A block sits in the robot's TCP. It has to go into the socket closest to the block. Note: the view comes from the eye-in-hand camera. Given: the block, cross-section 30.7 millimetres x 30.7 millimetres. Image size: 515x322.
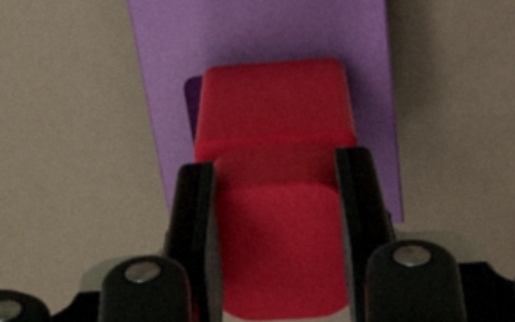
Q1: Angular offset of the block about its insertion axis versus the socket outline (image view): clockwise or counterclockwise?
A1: clockwise
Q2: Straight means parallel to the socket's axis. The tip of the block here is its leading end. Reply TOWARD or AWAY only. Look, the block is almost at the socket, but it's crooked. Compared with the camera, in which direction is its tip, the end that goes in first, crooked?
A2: AWAY
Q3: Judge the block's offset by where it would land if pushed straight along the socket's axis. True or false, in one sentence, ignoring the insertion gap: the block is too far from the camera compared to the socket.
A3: False, it is not too far from the camera.
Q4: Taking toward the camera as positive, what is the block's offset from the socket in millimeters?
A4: 4 mm
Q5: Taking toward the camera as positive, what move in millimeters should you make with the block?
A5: -4 mm
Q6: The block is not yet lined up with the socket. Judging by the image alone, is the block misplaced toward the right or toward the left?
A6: Toward the right
